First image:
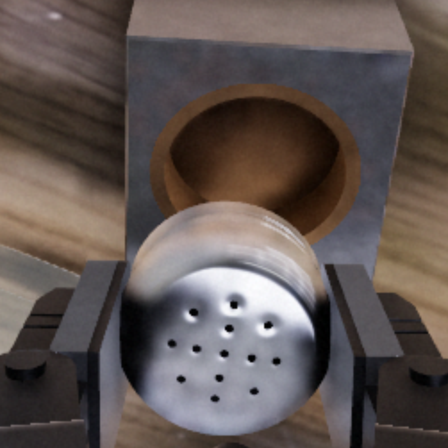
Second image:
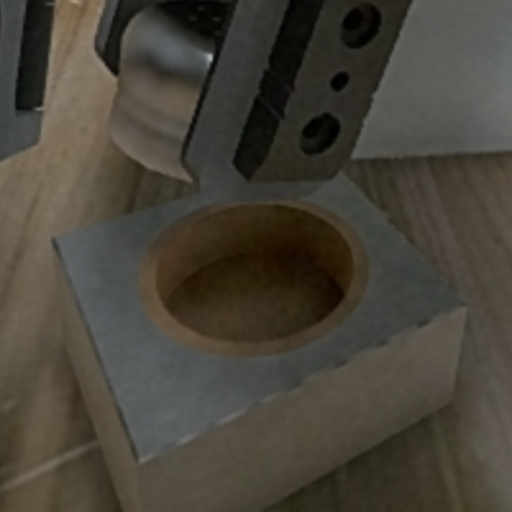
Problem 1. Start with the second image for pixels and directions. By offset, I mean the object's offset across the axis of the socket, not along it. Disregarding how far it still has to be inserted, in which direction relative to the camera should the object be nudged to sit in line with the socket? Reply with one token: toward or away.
toward
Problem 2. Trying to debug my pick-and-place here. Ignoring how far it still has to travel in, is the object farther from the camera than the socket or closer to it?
Farther
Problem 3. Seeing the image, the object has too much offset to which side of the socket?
The left
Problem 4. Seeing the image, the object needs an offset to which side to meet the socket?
The right
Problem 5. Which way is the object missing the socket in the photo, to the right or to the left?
It's missing it to the left.
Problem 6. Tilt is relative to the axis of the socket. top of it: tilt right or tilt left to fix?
left
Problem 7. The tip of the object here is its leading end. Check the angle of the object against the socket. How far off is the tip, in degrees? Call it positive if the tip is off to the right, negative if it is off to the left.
-13°
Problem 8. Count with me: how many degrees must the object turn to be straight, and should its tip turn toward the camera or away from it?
7 degrees, away from the camera.
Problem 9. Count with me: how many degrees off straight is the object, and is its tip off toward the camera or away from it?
7 degrees, toward the camera.
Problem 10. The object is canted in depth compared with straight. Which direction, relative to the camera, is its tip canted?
Toward the camera
